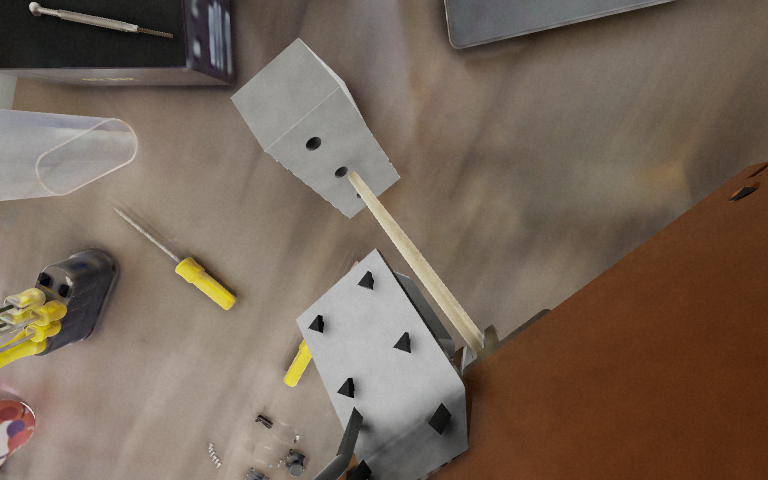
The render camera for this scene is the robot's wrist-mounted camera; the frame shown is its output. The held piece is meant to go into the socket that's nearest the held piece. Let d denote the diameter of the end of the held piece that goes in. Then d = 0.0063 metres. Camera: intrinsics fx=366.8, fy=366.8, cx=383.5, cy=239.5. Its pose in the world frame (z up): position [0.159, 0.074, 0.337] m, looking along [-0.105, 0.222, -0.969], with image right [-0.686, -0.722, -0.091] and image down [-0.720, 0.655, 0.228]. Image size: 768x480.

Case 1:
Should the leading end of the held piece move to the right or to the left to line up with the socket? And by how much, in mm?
left, 4 mm
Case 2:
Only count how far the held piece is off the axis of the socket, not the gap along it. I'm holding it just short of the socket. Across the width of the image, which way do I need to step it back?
To the left.
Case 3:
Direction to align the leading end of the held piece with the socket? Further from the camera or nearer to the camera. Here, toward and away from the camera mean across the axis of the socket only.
further
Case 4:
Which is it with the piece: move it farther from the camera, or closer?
Move it farther from the camera, 2 mm.
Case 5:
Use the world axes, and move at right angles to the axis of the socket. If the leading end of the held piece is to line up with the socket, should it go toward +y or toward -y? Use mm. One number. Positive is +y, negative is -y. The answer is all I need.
+4
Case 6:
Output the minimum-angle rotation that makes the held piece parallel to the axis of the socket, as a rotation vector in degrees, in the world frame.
[0, 0, 0]
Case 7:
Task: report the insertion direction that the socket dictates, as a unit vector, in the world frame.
[0.86, 0.00, -0.51]
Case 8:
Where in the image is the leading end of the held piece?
(350,173)
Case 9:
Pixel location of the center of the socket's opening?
(341,172)
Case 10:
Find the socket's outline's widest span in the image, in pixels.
15 px
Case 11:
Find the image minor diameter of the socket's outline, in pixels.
9 px
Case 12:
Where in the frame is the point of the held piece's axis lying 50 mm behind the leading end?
(401,240)
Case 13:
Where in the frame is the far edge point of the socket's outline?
(343,175)
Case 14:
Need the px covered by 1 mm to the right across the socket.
1.8
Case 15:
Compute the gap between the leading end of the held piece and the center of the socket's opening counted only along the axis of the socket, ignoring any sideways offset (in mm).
6 mm
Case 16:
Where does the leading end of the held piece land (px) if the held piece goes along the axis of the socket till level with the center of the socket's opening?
(345,166)
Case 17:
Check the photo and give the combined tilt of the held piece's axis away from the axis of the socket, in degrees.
0°
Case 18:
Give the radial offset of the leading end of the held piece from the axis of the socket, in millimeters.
4 mm
